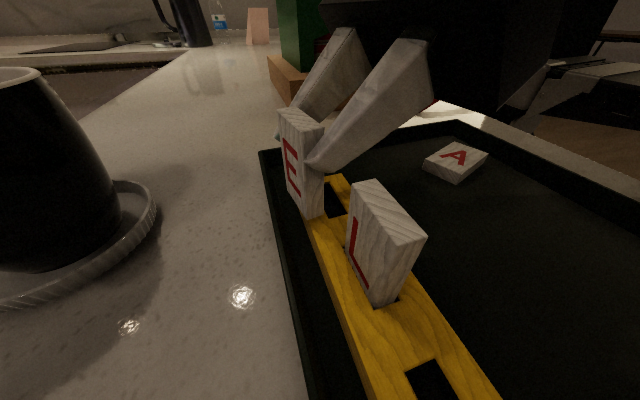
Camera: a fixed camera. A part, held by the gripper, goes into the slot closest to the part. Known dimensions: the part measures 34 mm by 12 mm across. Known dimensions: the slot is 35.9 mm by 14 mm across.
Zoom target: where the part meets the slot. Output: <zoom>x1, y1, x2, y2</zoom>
<zoom>220, 90, 430, 300</zoom>
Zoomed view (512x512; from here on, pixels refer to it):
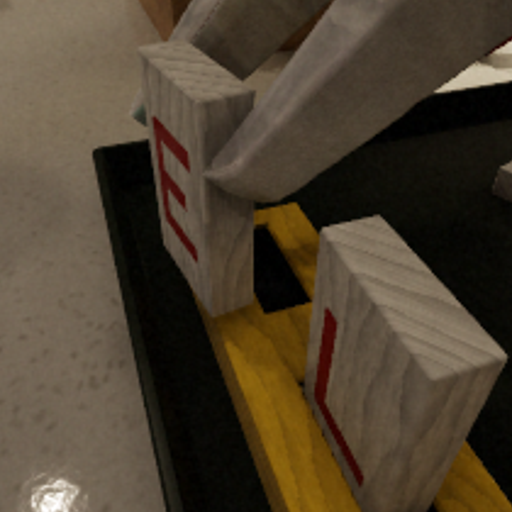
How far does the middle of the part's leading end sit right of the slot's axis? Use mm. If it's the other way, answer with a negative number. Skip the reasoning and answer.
-17
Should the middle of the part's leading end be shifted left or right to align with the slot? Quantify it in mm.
Right, 17 mm
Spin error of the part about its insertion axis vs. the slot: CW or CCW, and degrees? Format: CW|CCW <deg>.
CCW 9
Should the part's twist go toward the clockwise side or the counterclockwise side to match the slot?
clockwise
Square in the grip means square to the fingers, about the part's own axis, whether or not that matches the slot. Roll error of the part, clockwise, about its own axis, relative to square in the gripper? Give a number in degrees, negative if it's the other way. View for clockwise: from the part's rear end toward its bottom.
0
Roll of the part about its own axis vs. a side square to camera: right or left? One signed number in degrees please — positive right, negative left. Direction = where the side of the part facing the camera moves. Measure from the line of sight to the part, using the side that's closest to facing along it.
22
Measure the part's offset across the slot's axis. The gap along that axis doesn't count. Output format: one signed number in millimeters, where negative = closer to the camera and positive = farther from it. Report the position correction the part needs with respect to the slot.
6
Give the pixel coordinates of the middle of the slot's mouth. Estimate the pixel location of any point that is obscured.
(266, 263)
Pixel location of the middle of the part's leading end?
(205, 272)
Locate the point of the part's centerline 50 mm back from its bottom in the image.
(192, 94)
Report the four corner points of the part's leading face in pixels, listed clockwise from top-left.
(163, 245), (200, 233), (254, 304), (212, 320)
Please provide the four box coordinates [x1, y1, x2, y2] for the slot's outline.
[224, 223, 315, 313]
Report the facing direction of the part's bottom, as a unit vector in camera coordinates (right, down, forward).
[0.01, 0.75, 0.66]
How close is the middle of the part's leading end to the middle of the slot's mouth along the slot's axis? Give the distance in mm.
3 mm
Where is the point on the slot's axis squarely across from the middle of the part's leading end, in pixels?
(266, 255)
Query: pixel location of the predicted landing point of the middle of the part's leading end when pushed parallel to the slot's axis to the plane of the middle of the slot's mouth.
(206, 281)
